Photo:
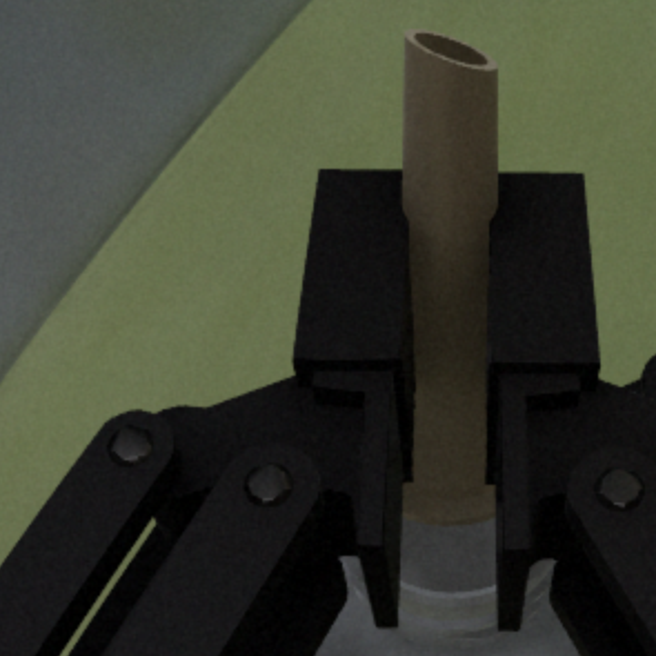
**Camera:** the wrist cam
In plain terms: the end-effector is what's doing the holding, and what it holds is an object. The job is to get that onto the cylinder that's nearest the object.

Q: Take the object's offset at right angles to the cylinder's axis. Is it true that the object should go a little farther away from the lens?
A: No

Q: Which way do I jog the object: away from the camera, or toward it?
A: toward

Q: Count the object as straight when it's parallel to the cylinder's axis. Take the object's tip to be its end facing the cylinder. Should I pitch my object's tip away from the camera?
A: Yes.
